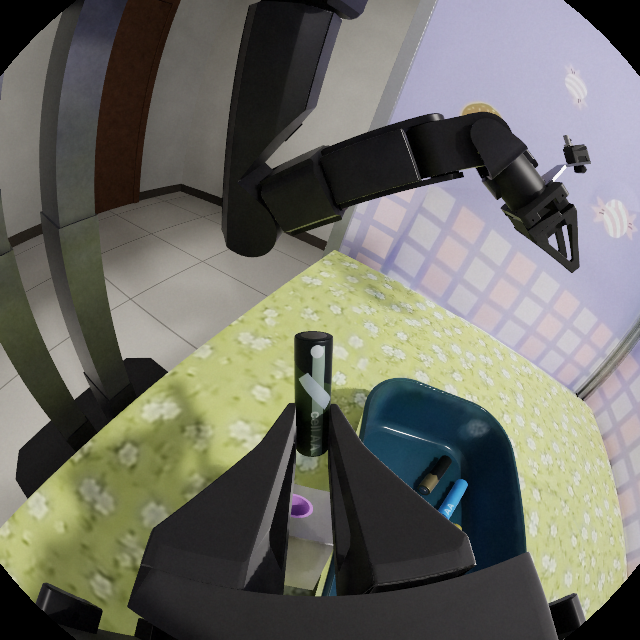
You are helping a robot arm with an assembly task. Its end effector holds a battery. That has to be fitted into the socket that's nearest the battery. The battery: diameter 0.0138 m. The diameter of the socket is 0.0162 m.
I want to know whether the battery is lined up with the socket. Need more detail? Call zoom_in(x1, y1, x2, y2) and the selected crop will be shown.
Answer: zoom_in(160, 300, 440, 580)
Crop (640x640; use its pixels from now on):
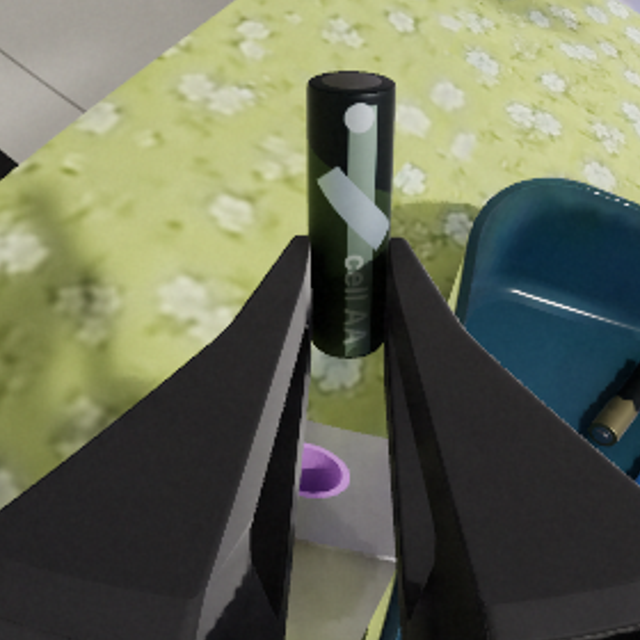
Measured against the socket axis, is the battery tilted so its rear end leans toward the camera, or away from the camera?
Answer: Toward
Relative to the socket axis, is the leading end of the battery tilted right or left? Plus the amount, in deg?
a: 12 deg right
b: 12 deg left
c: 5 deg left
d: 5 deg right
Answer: a
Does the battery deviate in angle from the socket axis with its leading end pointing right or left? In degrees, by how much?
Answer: Right, 12 deg
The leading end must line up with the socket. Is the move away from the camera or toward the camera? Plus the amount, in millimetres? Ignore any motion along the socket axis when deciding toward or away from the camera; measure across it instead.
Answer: Away, 5.5 mm
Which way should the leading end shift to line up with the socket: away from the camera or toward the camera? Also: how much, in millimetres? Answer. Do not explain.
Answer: Away, 5.5 mm
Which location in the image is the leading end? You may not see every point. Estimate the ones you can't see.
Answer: [347, 342]
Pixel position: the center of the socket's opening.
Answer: [305, 468]
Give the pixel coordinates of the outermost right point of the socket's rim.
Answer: [342, 478]
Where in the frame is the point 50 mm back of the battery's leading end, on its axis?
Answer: [351, 83]
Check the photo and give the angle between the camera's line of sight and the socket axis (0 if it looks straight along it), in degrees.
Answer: 52 deg
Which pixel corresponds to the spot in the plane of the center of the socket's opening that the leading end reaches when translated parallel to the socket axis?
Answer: [304, 484]
